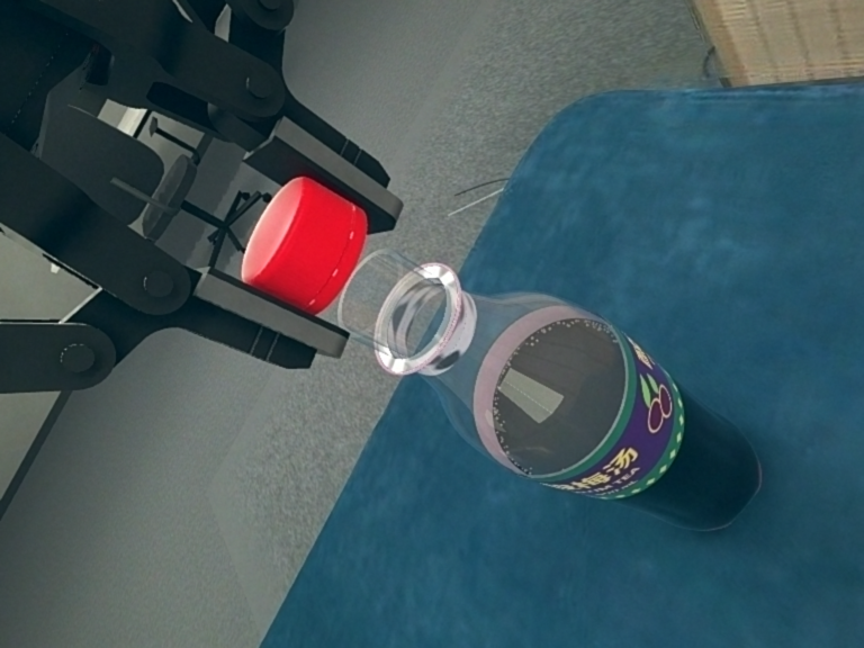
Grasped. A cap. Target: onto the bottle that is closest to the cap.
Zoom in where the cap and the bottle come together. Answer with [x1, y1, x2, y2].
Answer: [220, 180, 430, 390]
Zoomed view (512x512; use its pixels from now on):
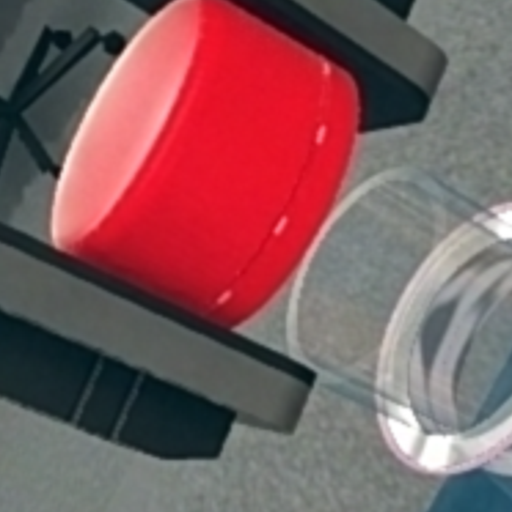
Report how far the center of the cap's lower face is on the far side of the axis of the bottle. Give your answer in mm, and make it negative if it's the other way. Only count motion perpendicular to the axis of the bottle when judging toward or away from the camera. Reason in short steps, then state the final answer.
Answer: Leading end at [270, 199], bottle at [362, 273]
Gap along the axis ≈ 9.8 mm
Pushed straight on, it lands at [342, 239]
Its miss has a component of 33.1 px to the far side
Scale that way ≈ 4.87 px/mm
Offset = 33.1 / 4.87 = 6.8 mm
Answer: 6.8
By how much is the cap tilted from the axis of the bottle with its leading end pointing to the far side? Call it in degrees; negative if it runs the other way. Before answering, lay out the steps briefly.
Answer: If it were straight, the cap would be seen about 64° from end-on
It's seen about 69° from end-on
Its tail end leans 69 - 64 = 5° to the far side, so its leading end points to the near side
Answer: -5
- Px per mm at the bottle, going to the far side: 5.1
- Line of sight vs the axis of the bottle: 59°
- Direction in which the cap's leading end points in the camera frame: [0.74, 0.39, 0.55]
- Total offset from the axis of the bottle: 7.1 mm
